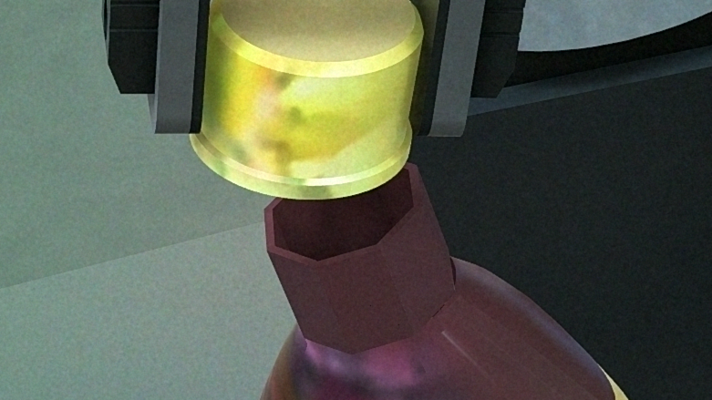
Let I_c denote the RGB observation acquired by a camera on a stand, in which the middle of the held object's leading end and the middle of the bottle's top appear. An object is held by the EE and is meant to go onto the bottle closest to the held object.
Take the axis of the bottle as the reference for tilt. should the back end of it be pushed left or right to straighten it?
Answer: left

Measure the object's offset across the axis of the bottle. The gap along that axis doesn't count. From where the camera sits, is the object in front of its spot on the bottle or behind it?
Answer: in front

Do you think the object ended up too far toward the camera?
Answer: Yes

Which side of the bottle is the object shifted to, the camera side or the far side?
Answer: The camera side, 12.7 mm.
